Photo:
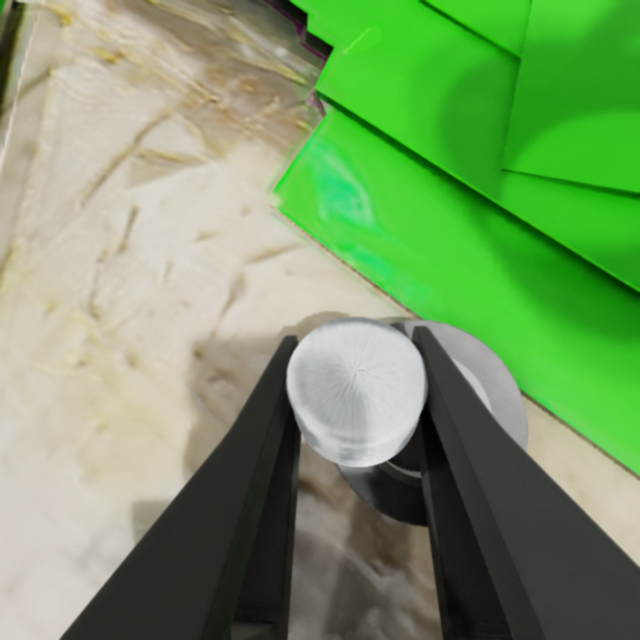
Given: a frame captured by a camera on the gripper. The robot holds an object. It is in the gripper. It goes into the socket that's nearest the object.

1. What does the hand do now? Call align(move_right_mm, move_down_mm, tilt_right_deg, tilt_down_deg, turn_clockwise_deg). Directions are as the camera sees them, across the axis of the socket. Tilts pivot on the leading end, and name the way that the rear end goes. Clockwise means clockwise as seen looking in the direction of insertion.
align(19.0, 3.4, 1, 19, 0)
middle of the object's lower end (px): x=355, y=401
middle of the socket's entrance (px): x=423, y=415
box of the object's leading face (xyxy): [295, 348, 418, 467]
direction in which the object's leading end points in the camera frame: [0.09, 0.57, 0.82]

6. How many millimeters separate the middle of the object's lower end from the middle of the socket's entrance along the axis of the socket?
Can't tell exactly from nearly end-on: roughly 3 to 14 mm. A look from the side would help.
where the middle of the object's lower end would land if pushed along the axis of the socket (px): x=354, y=402
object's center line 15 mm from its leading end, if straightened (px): x=356, y=399
